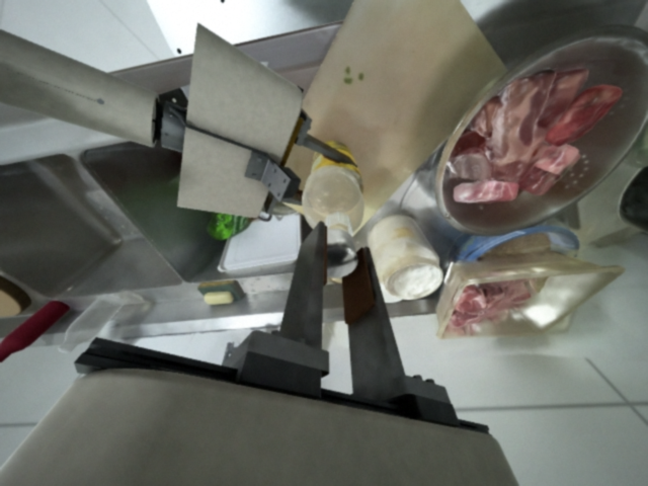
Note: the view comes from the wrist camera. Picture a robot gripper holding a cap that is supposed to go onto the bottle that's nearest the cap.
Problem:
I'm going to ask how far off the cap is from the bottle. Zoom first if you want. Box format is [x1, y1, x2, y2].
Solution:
[280, 170, 390, 280]
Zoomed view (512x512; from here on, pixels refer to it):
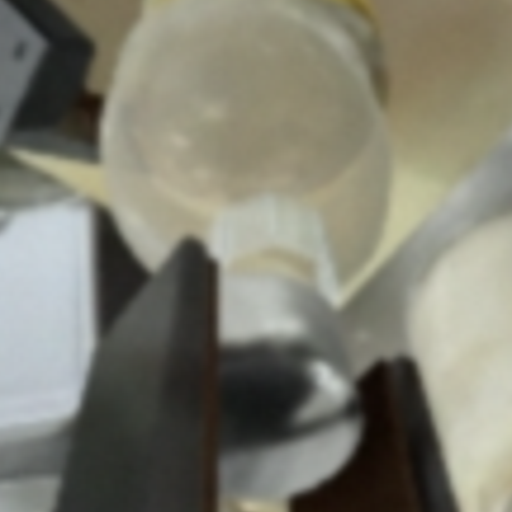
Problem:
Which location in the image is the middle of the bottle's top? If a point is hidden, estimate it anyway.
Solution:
(271, 297)
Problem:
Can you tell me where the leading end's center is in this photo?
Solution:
(249, 349)
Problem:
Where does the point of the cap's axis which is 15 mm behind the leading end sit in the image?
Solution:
(254, 414)
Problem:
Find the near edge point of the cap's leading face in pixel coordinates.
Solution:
(243, 271)
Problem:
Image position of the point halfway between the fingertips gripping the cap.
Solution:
(255, 360)
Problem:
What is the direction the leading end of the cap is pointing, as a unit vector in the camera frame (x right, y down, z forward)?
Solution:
[-0.01, -0.62, 0.79]
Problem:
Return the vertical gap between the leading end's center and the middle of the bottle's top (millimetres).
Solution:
20.6 mm
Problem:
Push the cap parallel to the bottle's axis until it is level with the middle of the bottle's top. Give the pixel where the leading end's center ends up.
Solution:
(246, 275)
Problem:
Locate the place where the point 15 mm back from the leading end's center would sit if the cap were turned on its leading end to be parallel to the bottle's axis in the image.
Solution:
(253, 415)
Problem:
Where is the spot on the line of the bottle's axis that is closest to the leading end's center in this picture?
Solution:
(278, 373)
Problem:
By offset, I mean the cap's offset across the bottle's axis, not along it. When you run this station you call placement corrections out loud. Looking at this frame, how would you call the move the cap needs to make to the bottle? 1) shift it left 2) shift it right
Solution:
2
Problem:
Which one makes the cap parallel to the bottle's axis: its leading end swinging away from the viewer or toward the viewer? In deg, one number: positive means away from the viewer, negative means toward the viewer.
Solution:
0
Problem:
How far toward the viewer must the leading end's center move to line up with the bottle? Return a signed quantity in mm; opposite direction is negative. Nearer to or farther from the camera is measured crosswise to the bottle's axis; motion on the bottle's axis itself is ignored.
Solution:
-5.2
